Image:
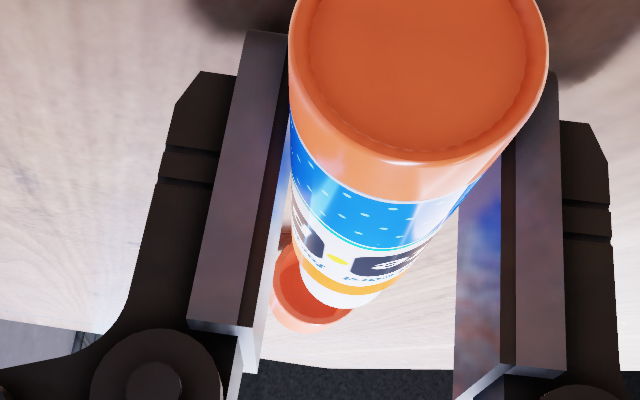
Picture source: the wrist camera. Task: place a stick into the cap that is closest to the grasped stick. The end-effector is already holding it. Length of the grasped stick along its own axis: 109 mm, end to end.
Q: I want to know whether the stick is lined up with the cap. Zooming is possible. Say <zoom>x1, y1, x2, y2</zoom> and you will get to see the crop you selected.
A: <zoom>280, 100, 540, 360</zoom>
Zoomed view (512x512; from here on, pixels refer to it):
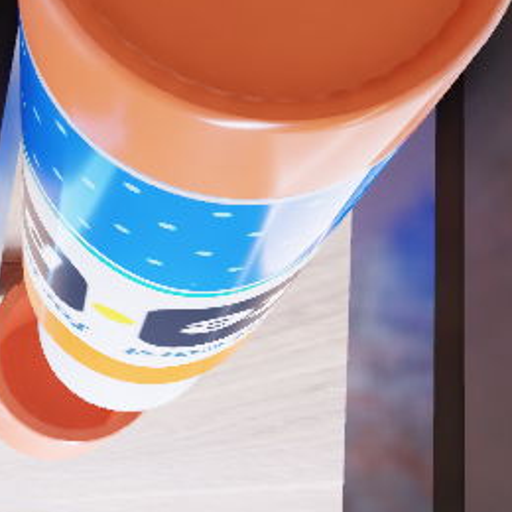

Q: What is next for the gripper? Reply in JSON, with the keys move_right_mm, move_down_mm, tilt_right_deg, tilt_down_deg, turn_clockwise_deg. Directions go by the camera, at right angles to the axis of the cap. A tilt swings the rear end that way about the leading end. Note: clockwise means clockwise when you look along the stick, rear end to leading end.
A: {"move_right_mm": -2.3, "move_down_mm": -1.4, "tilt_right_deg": 4, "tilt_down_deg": 2, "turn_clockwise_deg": 0}
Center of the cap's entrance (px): [76, 352]
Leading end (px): [127, 321]
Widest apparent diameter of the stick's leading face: 179 px
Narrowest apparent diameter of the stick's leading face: 175 px
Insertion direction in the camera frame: [-0.11, 0.24, 0.97]
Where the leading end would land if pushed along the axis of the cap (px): [92, 362]
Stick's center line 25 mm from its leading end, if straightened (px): [162, 282]
